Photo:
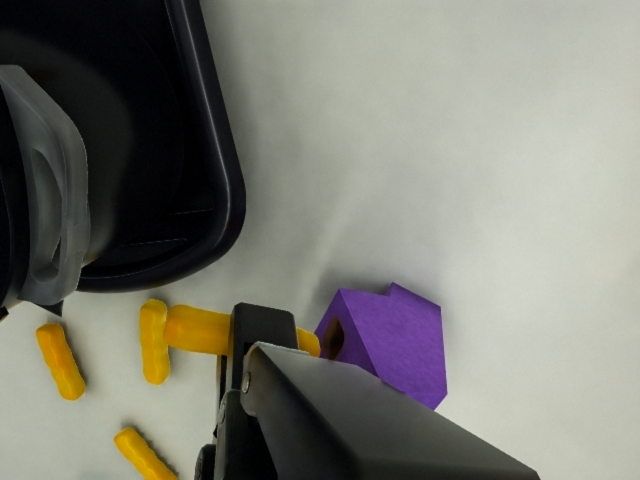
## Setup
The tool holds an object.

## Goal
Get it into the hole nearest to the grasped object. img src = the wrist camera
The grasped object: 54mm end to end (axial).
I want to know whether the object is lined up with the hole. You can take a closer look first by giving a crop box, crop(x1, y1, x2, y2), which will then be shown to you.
crop(190, 220, 430, 460)
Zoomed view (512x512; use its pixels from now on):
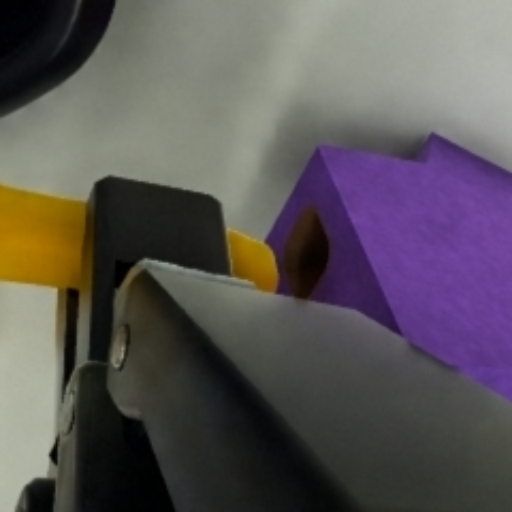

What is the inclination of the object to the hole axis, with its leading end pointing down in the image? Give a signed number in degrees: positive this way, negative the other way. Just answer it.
4

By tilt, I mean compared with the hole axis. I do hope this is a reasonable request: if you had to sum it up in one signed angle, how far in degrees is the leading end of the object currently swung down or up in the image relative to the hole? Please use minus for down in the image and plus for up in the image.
-4°

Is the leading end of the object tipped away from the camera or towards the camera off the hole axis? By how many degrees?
towards, 5°

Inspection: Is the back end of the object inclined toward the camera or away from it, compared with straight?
The back end is inclined 5° away from the camera.

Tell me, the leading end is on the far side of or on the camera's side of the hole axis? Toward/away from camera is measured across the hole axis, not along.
camera's side

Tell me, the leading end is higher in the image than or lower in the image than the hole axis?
lower

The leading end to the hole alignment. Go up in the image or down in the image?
up

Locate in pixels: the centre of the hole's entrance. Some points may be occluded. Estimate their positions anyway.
(305, 254)

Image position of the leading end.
(269, 283)

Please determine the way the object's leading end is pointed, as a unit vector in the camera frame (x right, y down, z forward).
[0.91, 0.27, 0.33]

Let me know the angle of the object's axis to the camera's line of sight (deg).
68°

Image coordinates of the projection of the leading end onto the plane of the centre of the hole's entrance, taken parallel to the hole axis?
(321, 288)

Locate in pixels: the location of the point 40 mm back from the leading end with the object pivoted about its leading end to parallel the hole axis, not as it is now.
(37, 259)
